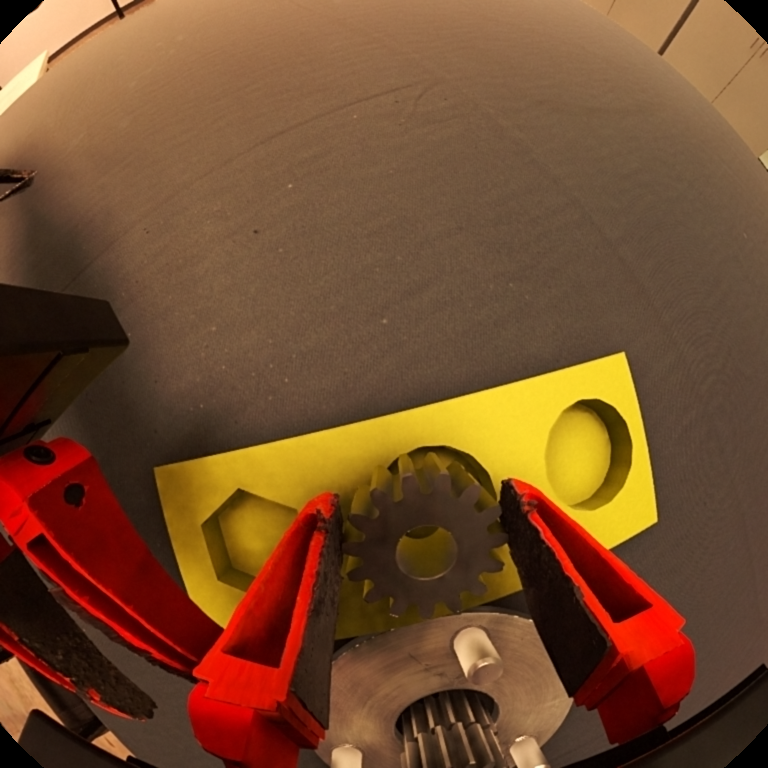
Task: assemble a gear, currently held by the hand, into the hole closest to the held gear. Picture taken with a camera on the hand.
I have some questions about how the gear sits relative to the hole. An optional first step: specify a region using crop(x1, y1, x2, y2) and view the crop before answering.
crop(280, 390, 550, 660)
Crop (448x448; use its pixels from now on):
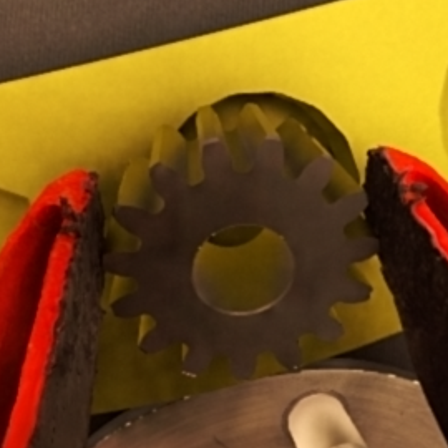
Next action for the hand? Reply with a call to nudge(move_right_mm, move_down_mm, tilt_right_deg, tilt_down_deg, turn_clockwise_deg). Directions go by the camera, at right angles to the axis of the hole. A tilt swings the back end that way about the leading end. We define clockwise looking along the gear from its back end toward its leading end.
nudge(6.5, -1.1, 2, -8, 0)
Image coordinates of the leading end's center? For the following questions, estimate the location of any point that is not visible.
(229, 210)
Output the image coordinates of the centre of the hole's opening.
(258, 197)
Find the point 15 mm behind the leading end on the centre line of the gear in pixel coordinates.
(237, 242)
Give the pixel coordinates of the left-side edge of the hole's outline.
(149, 199)
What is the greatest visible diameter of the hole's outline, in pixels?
213 px
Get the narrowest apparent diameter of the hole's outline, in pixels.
201 px
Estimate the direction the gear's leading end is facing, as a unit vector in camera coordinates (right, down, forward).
[0.01, 0.01, 1.00]
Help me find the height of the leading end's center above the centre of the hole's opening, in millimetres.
6.1 mm
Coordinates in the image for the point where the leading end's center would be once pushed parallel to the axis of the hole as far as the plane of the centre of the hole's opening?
(225, 204)
